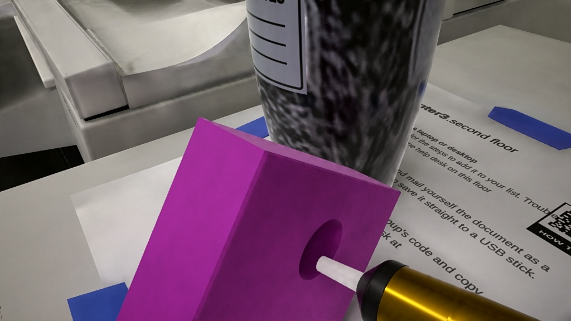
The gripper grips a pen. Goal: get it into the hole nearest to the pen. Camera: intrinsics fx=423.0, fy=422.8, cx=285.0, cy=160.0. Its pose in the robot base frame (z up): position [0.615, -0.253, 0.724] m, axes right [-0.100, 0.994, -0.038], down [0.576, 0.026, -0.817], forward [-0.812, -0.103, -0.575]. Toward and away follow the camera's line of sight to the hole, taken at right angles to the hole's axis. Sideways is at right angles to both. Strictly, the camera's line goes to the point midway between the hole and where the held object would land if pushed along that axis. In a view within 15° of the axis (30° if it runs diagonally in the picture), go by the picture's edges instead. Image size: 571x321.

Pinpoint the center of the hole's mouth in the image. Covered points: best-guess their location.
(321, 249)
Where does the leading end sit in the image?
(321, 263)
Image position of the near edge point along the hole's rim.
(308, 241)
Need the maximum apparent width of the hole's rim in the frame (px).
69 px
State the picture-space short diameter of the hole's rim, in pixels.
30 px
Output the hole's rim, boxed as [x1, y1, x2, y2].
[299, 218, 342, 280]
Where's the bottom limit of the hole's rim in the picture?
(303, 279)
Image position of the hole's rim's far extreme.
(333, 257)
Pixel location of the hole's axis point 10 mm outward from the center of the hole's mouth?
(347, 266)
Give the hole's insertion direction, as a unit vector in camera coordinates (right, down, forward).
[-0.73, -0.37, 0.57]
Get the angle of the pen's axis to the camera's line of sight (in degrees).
59.4 degrees
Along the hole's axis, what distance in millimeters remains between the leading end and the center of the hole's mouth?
3.1 mm
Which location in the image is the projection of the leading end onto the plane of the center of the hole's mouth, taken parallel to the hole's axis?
(313, 258)
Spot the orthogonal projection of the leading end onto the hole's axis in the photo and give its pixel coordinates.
(329, 254)
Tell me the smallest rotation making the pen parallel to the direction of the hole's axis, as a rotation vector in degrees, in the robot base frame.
[-7, 5, -1]
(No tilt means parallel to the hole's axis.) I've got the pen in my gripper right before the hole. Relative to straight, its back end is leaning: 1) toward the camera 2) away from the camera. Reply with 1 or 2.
1
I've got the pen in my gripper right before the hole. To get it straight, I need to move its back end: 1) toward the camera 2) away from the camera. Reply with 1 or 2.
2
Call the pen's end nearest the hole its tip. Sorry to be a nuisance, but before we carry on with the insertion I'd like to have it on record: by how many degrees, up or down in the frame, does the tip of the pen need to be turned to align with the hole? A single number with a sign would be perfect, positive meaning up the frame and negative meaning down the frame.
+6.3°
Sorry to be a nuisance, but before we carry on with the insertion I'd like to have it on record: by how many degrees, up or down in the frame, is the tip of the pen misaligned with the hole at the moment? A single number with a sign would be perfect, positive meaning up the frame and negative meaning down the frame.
-6.3°
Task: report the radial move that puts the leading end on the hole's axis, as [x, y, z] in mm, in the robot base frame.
[-3.2, 2.4, 0.5]
